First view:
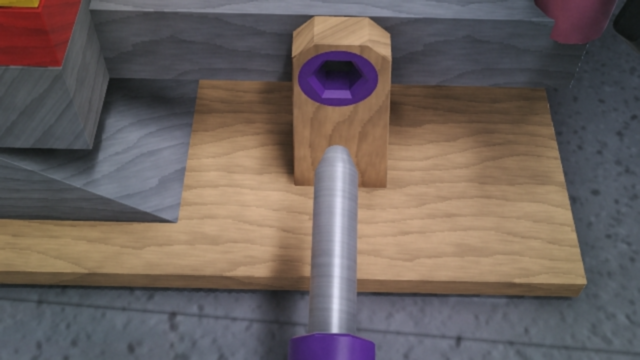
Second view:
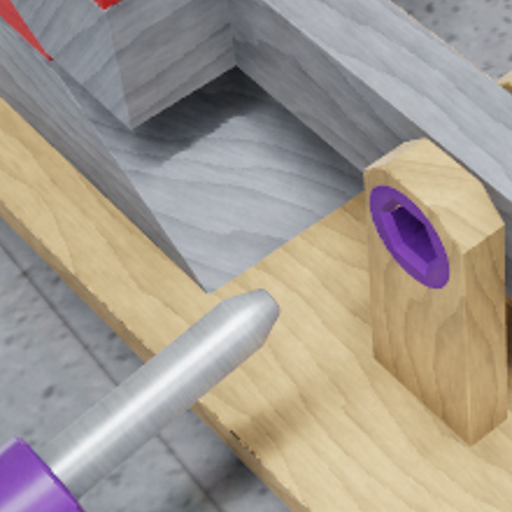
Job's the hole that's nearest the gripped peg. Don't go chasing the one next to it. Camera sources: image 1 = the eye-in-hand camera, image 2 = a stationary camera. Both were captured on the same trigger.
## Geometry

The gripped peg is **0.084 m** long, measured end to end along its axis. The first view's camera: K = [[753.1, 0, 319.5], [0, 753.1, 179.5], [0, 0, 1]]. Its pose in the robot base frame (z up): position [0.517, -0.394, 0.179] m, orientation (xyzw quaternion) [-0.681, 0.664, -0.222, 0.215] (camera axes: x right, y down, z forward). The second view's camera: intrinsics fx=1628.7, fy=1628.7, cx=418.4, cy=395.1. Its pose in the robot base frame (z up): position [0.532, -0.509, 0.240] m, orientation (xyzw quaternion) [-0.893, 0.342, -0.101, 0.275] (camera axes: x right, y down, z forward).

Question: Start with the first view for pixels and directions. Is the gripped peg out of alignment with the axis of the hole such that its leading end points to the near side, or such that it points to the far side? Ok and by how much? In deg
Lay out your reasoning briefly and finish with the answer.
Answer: If it were straight, the gripped peg would be seen about 52° from end-on
It's seen about 62° from end-on
Its rear end leans 62 - 52 = 10° to the far side, so its leading end points to the near side
Final answer: near side, 10°
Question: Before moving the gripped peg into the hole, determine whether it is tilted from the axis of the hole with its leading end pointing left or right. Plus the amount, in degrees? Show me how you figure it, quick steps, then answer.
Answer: Leading end at (337, 149)
30 mm back along its center line: (332, 306)
If it were straight, that would be at (336, 294)
The difference has a component of 3.4 px left
At about 6.03 px/mm, that's 3.4 / 6.03 = 0.6 mm
Its rear end leans asin(0.6 / 30) = 1° that way, so its leading end points right
Final answer: right, 1°
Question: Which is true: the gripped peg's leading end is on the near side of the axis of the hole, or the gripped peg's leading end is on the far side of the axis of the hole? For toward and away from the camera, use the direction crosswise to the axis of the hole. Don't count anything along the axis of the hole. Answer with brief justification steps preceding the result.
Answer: The first view: leading end at (337, 149), hole at (338, 79)
The second view: leading end at (271, 299), hole at (410, 237)
Let g be the gap along the axis, d the offset away from the first view's camera, and s the offset to the right in the first view
s ≈ -0.1 mm
In the first view it looks 13.0 mm out along the axis: 0.73 g + 0.69 d = 13.0
In the second view it looks -3.7 mm across the axis (down is positive): 0.56 d + 0.83 s = -3.7
Solving: g = 23.9 mm, d = -6.5 mm
Final answer: near side
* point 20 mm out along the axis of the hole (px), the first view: (337, 153)
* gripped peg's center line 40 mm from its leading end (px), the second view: (32, 497)
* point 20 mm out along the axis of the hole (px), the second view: (300, 313)
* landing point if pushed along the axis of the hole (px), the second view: (408, 205)
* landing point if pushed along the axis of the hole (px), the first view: (337, 56)
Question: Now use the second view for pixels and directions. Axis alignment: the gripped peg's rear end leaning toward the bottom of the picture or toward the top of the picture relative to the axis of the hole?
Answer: down
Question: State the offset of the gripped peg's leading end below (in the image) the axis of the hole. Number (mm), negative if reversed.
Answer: -3.8
